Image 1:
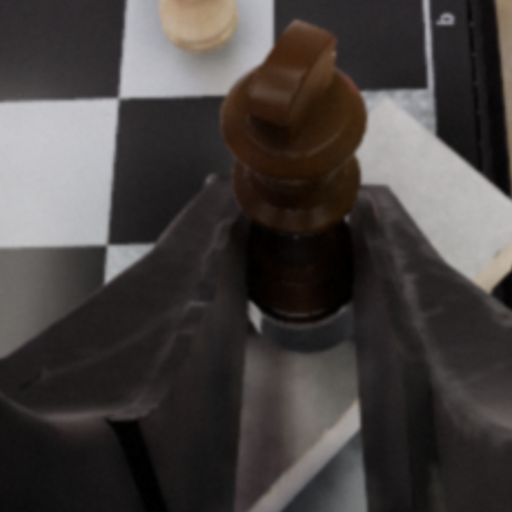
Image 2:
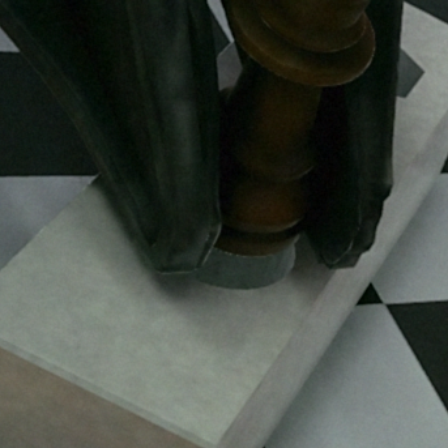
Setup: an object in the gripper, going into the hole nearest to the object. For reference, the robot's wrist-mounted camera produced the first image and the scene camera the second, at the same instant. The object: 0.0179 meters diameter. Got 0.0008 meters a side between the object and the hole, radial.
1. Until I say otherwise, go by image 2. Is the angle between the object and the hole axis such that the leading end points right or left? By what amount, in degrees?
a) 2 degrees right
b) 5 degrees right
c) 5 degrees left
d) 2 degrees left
d
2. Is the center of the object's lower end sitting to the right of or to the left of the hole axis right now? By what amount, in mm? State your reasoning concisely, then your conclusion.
Leading end at [236, 206], hole at [220, 236]
Gap along the axis ≈ 5.5 mm
Pushed straight in, it lands at [226, 239]
Its miss has a component of 7.1 px right
Scale that way ≈ 8.04 px/mm
Offset = 7.1 / 8.04 = 0.9 mm
Answer: 0.9 mm right
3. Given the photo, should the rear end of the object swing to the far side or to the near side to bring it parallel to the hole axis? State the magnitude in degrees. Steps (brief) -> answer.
If it were straight, the object would be seen about 53° from end-on
It's seen about 44° from end-on
Its rear end leans 53 - 44 = 9° to the near side, so its leading end points to the far side
Answer: 9 degrees to the far side
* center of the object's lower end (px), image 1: [300, 278]
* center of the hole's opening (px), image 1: [307, 291]
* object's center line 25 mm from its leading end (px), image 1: [297, 197]
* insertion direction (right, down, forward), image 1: [0.04, 0.38, 0.92]
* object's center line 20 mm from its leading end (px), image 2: [278, 91]
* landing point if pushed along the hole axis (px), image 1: [303, 288]
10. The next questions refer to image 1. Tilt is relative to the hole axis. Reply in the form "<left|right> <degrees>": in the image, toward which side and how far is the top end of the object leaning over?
right 5
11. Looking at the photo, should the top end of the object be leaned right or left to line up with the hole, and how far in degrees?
Left, 5°
